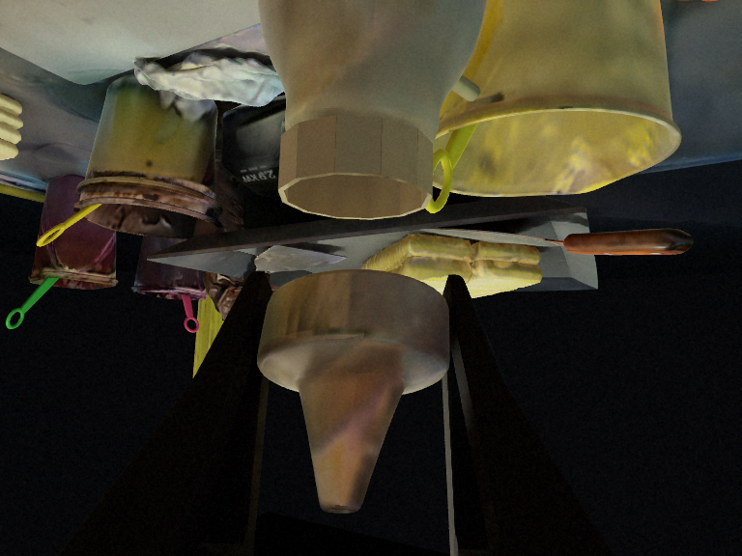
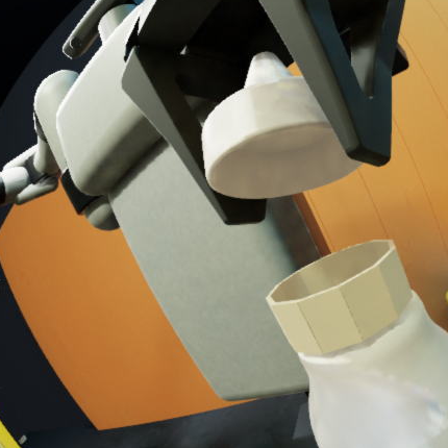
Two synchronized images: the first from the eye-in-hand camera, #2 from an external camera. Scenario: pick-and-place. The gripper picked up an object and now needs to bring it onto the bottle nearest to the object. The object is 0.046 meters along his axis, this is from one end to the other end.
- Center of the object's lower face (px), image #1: [358, 309]
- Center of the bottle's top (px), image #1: [355, 199]
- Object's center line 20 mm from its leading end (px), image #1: [356, 387]
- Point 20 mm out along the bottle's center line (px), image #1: [352, 276]
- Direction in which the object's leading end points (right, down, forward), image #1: [0.01, -0.85, 0.52]
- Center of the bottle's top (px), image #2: [329, 268]
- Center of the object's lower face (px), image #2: [289, 172]
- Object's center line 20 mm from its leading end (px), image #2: [279, 112]
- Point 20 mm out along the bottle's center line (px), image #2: [298, 202]
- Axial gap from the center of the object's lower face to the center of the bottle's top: 28 mm
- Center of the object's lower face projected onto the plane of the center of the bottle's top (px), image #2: [333, 267]
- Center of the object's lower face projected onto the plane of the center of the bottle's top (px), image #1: [361, 199]

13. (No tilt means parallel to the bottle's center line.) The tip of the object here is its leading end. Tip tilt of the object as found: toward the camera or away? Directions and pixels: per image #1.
As found, the tip is tilted 22° away from the camera.

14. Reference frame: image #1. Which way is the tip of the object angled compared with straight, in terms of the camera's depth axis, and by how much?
Away from the camera, 22°

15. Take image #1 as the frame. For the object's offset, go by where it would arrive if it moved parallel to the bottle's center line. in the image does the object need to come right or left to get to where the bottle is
left

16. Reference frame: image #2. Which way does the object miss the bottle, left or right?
right

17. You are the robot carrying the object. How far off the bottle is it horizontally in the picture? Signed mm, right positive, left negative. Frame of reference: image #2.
+1 mm
